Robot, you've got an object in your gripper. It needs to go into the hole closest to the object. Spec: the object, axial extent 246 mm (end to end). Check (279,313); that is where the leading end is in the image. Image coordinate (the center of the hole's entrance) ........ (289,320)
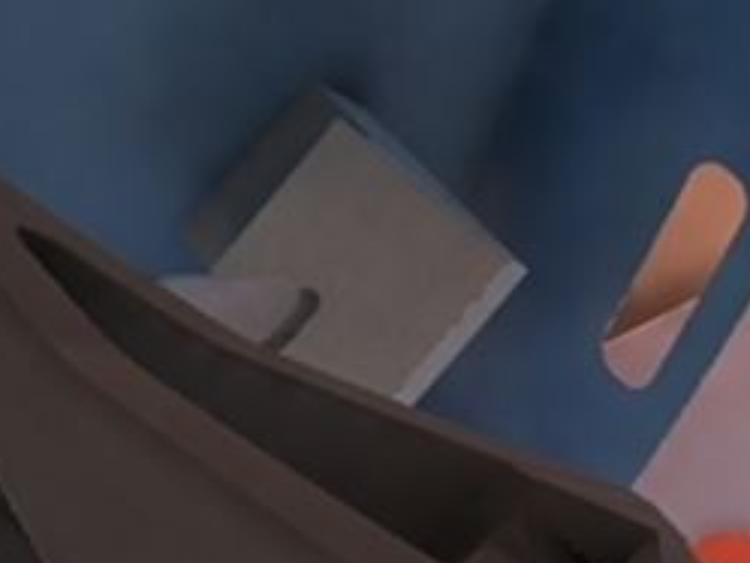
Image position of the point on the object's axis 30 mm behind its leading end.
(217,312)

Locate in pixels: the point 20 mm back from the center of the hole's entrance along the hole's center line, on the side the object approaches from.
(259,319)

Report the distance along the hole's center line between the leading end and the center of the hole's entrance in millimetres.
33.9 mm

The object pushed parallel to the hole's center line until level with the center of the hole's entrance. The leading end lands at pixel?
(328,316)

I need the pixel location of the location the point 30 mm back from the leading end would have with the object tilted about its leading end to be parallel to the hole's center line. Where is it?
(220,310)

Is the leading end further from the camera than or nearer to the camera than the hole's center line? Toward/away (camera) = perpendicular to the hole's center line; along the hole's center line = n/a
Nearer

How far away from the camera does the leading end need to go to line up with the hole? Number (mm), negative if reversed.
8.2
